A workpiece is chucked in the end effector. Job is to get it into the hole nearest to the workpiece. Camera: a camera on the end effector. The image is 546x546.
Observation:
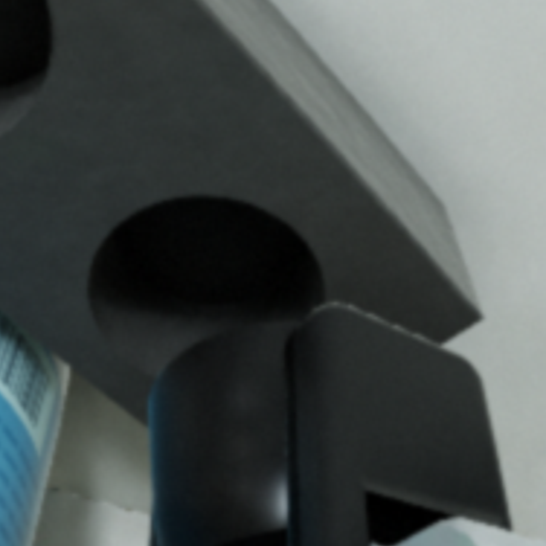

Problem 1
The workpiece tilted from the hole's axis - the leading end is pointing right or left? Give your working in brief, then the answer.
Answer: Leading end at (269, 390)
10 mm back along its center line: (280, 467)
If it were straight, that would be at (270, 453)
The difference has a component of 11.8 px right
At about 9.42 px/mm, that's 11.8 / 9.42 = 1.3 mm
Its tail end leans asin(1.3 / 10) = 7° that way, so its leading end points left
=> Left
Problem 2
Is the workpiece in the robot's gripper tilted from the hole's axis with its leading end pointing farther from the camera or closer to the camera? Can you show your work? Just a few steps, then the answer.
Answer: If it were straight, the workpiece would be seen about 43° from end-on
It's seen about 58° from end-on
Its tail end leans 58 - 43 = 15° farther from the camera, so its leading end points closer to the camera
=> Closer
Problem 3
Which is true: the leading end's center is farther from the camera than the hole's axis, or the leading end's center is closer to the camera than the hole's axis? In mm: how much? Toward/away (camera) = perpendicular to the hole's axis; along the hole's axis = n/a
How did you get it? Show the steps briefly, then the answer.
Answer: Leading end at (269, 390), hole at (205, 300)
Gap along the axis ≈ 21.7 mm
Pushed straight in, it lands at (267, 280)
Its miss has a component of 22.2 px closer to the camera
Scale that way ≈ 5.99 px/mm
Offset = 22.2 / 5.99 = 3.7 mm
=> Closer, 3.7 mm
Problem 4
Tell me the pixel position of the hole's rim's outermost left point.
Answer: (87, 294)
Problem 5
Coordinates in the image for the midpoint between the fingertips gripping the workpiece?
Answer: (303, 417)
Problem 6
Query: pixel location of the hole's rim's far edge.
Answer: (205, 388)
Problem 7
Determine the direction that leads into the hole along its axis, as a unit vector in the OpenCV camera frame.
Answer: [-0.03, -0.54, 0.84]
